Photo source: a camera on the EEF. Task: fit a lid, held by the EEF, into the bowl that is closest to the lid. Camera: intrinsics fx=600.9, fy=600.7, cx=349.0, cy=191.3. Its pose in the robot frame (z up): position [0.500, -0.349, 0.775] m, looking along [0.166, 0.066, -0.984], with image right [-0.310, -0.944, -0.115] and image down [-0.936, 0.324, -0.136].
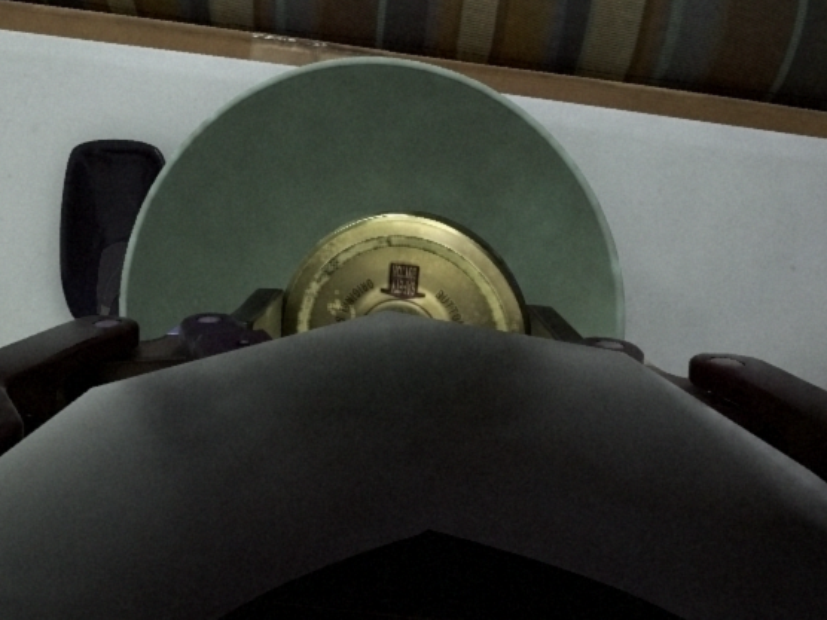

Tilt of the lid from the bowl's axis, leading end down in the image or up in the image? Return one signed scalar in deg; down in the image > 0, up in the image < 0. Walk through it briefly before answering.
Leading end at (403, 330)
10 mm back along its center line: (399, 341)
If it were straight, that would be at (402, 334)
The difference has a component of 7.4 px down in the image
At about 3.98 px/mm, that's 7.4 / 3.98 = 1.9 mm
Its back end leans asin(1.9 / 10) = 11° that way, so its leading end points up in the image
=> -11
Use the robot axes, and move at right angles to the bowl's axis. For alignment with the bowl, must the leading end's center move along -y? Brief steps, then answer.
Move right ≈ -12.9 mm, along [-0.31, -0.95, 0.00]
Move down in the image ≈ -7.9 mm, along [-0.95, 0.31, 0.00]
y: -12.9 × -0.95 + -7.9 × 0.31 = 9.8 mm
=> no
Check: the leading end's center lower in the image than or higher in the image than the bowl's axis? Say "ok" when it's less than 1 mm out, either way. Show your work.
Leading end at (403, 330), bowl at (359, 300)
Gap along the axis ≈ 8.9 mm
Pushed straight in, it lands at (404, 328)
Its miss has a component of 27.7 px down in the image
Scale that way ≈ 3.51 px/mm
Offset = 27.7 / 3.51 = 7.9 mm
=> lower
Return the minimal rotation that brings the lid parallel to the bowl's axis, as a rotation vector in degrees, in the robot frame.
[8, 9, 0]
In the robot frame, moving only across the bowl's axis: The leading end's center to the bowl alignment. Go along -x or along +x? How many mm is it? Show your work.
Move right ≈ -12.9 mm, along [-0.31, -0.95, 0.00]
Move down in the image ≈ -7.9 mm, along [-0.95, 0.31, 0.00]
x: -12.9 × -0.31 + -7.9 × -0.95 = 11.5 mm
=> +x, 11.5 mm
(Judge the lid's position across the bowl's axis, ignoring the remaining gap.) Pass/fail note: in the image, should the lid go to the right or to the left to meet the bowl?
To the left
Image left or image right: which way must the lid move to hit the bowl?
Image left
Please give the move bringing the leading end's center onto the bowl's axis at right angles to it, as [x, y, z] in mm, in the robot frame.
[11.5, 9.7, 0.0]
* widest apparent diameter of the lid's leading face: 248 px
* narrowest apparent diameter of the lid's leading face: 234 px
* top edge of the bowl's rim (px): (359, 63)
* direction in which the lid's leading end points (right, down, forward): [0.20, -0.05, 0.98]
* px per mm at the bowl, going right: 3.4
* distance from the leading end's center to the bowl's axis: 15.1 mm
